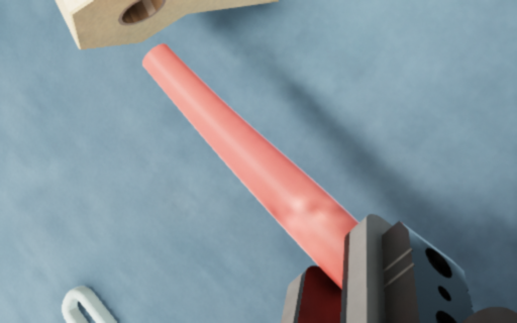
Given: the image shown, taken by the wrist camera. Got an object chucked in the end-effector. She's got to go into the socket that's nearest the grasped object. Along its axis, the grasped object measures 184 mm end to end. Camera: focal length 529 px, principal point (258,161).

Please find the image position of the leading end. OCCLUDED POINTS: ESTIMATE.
(154,55)

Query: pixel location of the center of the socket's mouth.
(142,10)

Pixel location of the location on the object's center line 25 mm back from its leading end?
(221,127)

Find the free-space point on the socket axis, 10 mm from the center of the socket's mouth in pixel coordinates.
(160,45)

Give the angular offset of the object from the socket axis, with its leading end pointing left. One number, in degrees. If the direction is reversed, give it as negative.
15.3

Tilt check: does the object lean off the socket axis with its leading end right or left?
left

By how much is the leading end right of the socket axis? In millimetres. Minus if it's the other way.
-2.2

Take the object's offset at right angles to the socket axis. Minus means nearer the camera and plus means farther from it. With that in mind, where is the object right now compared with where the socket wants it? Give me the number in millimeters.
+3.3 mm

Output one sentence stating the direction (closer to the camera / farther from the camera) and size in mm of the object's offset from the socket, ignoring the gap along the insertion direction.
The object is 3.3 mm farther from the camera.

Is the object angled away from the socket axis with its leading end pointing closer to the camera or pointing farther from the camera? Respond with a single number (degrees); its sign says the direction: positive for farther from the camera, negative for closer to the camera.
6.8
